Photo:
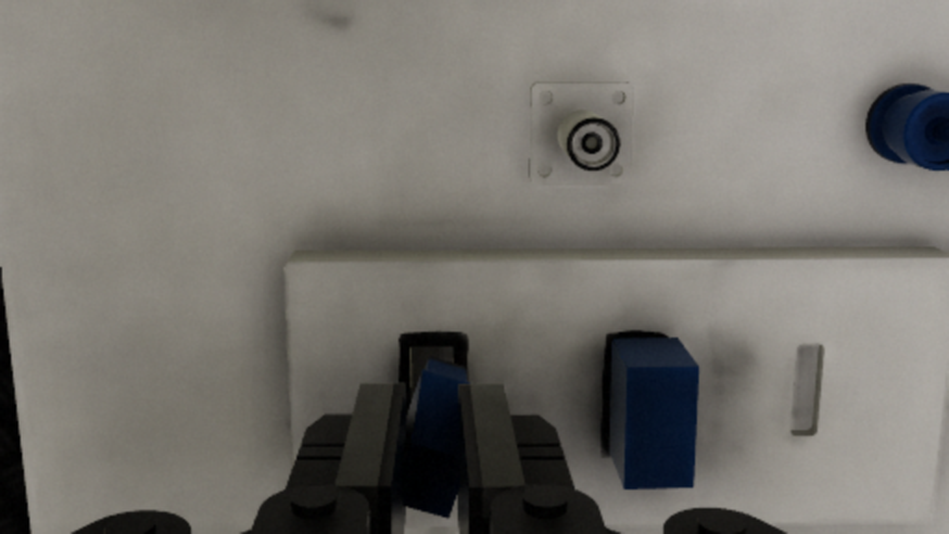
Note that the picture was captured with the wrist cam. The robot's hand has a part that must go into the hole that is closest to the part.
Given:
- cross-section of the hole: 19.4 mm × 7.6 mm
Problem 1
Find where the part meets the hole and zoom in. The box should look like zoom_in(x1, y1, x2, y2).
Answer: zoom_in(320, 290, 530, 500)
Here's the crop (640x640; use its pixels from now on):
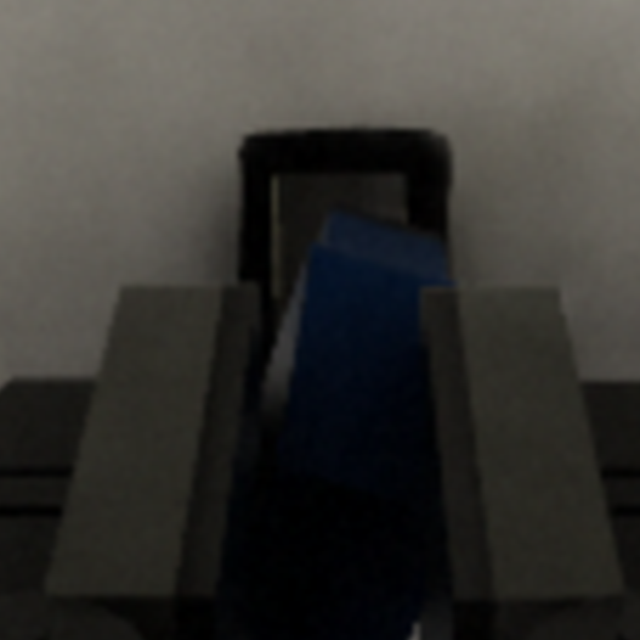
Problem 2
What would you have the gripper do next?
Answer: Roll the part 18 degrees counterclockwise, as seen from its rear end. Then slide it straight in.
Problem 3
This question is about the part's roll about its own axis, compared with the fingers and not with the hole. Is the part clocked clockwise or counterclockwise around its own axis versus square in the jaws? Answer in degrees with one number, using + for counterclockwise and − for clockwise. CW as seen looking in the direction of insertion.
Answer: -18
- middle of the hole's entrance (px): (340, 332)
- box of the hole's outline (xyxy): [271, 171, 408, 490]
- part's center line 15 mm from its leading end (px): (335, 482)
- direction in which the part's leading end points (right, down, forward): [-0.04, -0.27, 0.96]
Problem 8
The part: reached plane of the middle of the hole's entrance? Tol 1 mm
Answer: no
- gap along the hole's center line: 6.2 mm
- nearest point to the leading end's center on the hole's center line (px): (339, 373)
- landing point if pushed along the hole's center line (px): (337, 324)
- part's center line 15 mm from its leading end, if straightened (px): (332, 475)
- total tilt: 2 degrees
